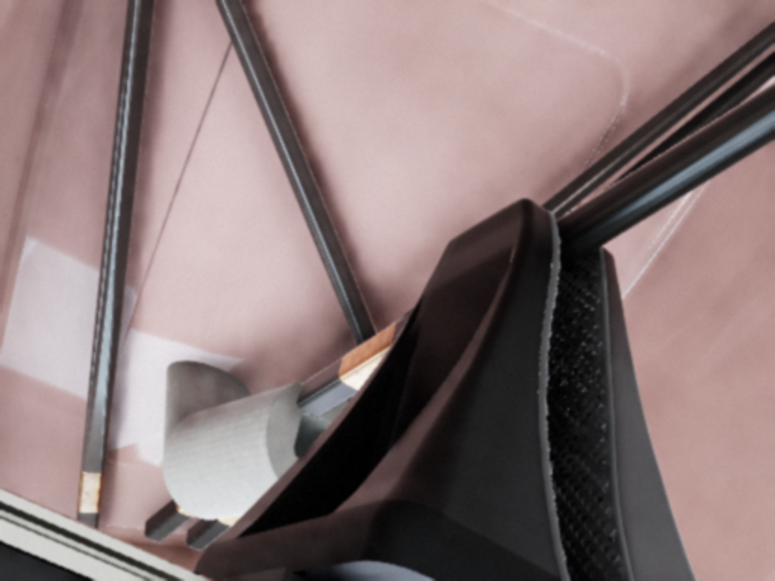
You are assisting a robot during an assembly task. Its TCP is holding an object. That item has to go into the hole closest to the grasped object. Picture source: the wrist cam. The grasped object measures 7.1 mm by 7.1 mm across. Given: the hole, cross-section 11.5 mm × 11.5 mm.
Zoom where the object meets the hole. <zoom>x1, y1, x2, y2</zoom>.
<zoom>200, 260, 450, 510</zoom>
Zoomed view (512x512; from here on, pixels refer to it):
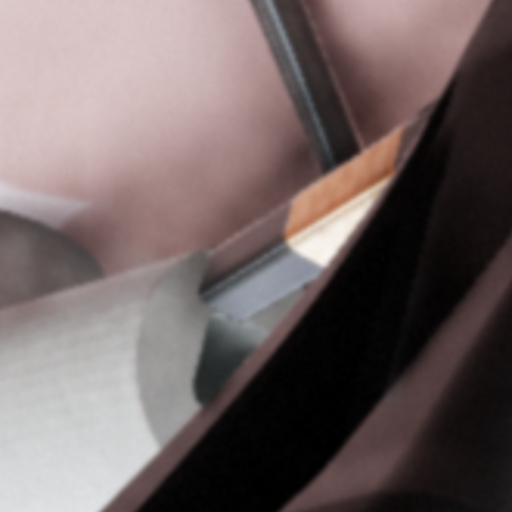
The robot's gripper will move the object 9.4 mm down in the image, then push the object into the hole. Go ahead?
Not yet. Swing the object's back end 10° down in the image and 2° away from the camera, pivoting on its leading end. Twist it 6° counterclockwise, as seen from its back end. Then make that move, and slide it straight in.
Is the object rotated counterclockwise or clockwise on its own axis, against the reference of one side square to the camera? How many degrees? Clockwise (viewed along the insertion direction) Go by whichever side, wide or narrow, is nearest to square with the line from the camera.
counterclockwise, 35°
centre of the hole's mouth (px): [240, 371]
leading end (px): [226, 287]
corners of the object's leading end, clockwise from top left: [208, 247], [258, 276], [243, 328], [192, 300]
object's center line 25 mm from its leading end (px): [353, 208]
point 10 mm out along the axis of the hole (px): [296, 358]
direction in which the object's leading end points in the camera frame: [-0.59, 0.42, 0.69]
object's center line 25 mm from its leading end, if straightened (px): [373, 247]
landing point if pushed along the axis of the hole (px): [222, 288]
